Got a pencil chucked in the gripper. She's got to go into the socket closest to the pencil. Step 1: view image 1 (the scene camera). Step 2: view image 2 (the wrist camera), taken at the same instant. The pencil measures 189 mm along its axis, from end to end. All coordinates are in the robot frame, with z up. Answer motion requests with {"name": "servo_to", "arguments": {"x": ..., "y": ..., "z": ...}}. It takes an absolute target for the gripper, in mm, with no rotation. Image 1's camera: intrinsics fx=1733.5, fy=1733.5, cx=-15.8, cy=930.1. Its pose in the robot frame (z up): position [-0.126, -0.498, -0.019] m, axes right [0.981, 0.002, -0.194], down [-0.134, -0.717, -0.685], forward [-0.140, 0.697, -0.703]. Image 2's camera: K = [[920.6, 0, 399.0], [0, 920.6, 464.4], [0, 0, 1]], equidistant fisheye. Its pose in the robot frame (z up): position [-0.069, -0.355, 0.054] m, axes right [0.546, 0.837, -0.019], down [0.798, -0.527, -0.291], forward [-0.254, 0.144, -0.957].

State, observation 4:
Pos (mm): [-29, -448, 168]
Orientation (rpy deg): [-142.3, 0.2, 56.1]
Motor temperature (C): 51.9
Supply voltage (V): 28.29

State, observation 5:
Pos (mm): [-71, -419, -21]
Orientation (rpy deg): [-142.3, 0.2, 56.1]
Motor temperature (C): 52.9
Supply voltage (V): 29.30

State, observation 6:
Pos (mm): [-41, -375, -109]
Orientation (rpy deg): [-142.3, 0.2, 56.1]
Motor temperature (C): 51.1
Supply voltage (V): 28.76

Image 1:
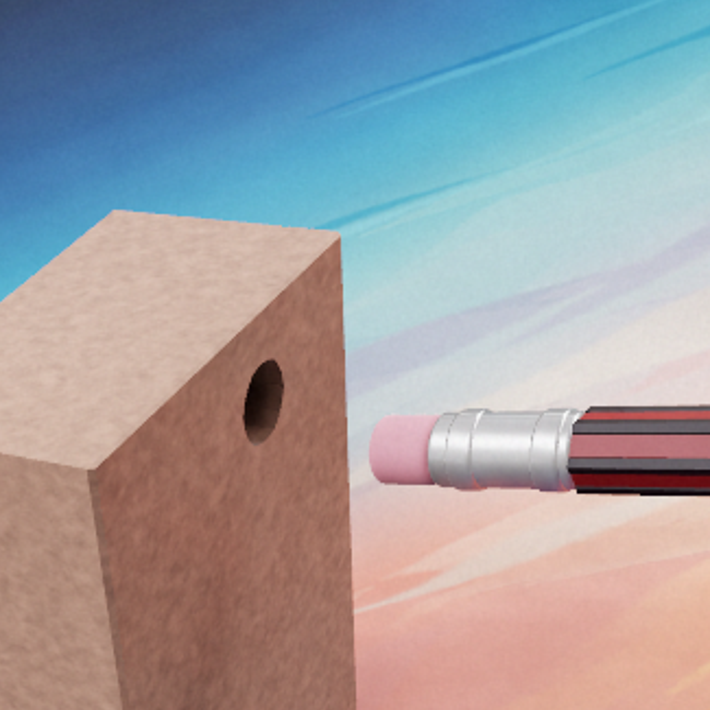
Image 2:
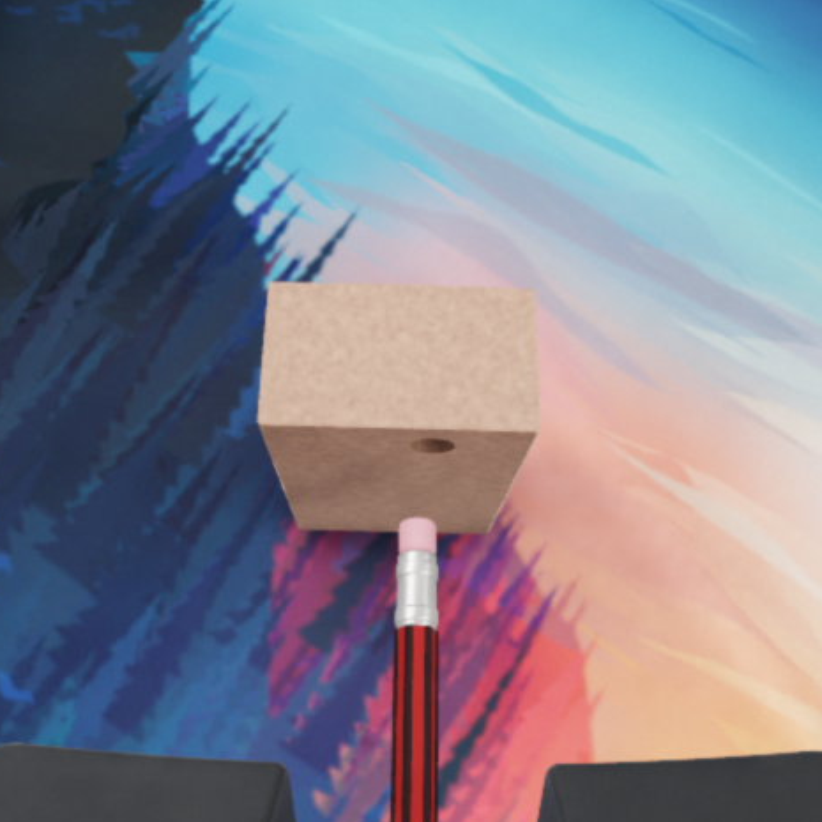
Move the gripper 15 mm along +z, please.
{"name": "servo_to", "arguments": {"x": -41, "y": -375, "z": -94}}

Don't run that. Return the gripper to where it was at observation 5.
{"name": "servo_to", "arguments": {"x": -71, "y": -419, "z": -21}}

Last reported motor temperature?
51.1 C

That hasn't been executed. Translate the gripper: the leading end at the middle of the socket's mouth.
{"name": "servo_to", "arguments": {"x": -52, "y": -364, "z": -107}}
